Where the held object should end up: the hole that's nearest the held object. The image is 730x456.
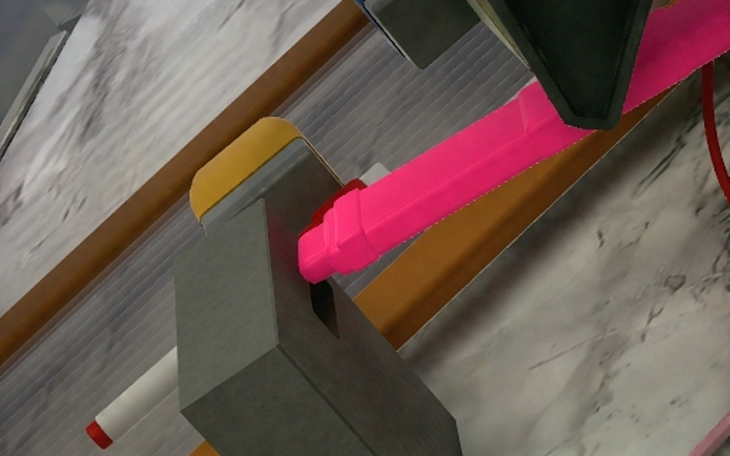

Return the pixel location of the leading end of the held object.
(302, 263)
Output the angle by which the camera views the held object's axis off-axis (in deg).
77
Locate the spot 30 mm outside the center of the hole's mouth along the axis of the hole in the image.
(422, 231)
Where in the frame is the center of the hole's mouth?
(322, 299)
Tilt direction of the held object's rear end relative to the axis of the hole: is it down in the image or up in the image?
down
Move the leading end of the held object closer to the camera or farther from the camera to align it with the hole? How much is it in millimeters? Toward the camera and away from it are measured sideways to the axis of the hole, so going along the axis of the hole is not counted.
1 mm farther
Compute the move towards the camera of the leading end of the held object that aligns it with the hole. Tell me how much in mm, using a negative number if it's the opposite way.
-1
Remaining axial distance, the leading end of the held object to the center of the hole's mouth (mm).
1 mm
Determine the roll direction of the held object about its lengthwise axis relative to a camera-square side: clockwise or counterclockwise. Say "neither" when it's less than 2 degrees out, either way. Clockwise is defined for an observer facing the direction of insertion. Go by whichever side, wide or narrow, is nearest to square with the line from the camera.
counterclockwise
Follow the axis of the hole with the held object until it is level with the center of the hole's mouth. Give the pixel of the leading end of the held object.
(298, 266)
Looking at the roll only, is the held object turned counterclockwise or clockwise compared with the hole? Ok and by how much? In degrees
5 degrees clockwise
